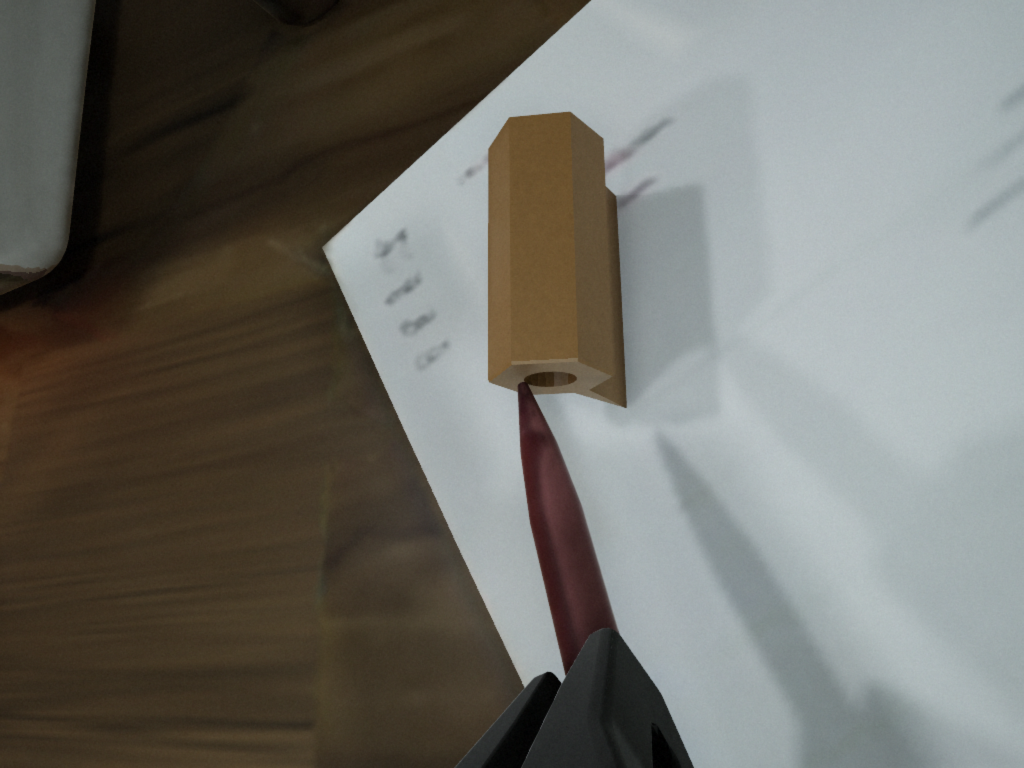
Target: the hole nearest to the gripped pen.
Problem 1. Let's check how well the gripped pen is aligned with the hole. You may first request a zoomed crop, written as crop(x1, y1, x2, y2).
crop(410, 340, 630, 560)
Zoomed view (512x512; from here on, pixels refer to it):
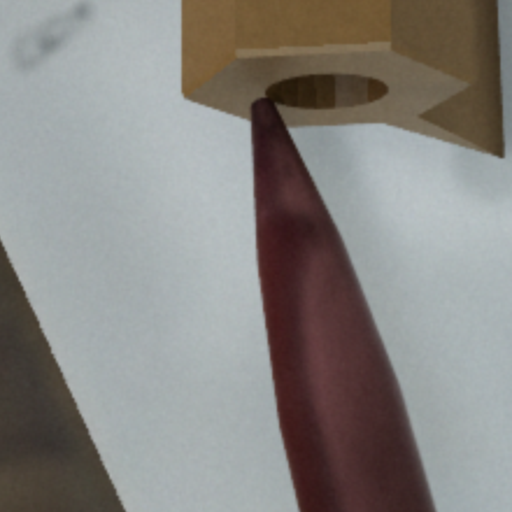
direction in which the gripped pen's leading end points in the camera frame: [-0.18, -0.73, 0.66]
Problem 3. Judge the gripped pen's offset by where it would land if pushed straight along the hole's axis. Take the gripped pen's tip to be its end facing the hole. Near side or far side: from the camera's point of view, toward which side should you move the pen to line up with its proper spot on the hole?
Far side
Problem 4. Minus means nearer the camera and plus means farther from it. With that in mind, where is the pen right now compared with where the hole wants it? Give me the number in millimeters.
-2.8 mm
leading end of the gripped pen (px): (260, 101)
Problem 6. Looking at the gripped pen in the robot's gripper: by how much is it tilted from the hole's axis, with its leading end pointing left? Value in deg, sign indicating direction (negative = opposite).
11
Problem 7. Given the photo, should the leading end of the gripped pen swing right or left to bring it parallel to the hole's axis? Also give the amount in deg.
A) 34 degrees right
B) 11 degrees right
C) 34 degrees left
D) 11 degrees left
B
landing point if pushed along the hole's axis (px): (260, 83)
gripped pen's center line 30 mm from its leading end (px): (340, 408)
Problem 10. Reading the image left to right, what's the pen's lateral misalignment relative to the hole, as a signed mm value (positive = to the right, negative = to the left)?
-5.4 mm
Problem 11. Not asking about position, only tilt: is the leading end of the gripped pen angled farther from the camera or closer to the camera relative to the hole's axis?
farther
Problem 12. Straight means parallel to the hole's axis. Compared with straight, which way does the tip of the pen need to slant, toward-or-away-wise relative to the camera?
Toward the camera
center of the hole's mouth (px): (326, 91)
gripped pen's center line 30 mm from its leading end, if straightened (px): (265, 473)
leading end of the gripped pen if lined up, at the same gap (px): (327, 109)
